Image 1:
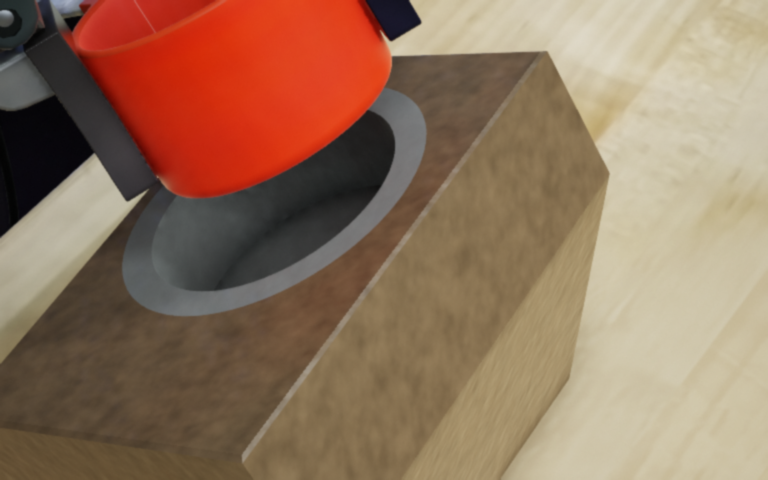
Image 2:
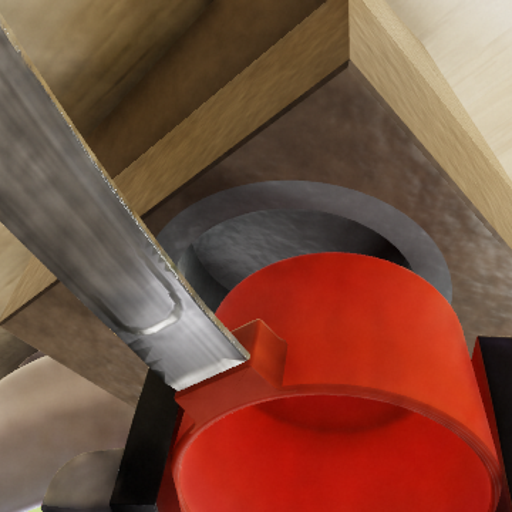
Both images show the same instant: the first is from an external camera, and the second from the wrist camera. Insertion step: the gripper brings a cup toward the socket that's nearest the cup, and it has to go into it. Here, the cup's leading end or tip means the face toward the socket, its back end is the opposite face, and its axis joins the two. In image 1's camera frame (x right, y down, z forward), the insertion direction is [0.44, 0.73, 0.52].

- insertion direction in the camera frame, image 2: [0.10, -0.69, 0.72]
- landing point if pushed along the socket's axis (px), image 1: (310, 171)
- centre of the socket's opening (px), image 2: (293, 303)
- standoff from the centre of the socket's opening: 11.8 mm
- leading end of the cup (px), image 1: (282, 126)
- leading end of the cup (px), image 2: (333, 346)
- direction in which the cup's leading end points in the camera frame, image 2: [0.11, -0.58, 0.81]
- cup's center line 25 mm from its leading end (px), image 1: (217, 18)
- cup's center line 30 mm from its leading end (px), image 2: (331, 472)
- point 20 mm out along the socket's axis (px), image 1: (223, 117)

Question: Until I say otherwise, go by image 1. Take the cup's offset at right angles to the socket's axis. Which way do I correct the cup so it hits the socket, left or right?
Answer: left

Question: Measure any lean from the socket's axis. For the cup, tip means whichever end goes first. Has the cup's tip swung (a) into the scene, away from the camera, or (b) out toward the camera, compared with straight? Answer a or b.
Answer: b

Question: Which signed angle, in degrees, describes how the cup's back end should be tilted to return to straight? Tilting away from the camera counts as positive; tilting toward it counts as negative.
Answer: -8°

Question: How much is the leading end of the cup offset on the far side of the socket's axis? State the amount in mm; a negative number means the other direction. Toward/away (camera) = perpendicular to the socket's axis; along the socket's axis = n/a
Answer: 0.0
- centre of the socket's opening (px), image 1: (271, 195)
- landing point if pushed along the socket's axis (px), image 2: (333, 303)
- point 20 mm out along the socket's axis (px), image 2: (287, 378)

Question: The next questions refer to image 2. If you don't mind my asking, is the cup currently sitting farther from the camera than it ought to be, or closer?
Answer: closer

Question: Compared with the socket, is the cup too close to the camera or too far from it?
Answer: Too close

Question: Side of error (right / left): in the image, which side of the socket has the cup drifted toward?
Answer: Right

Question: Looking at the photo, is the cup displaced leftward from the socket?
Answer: No
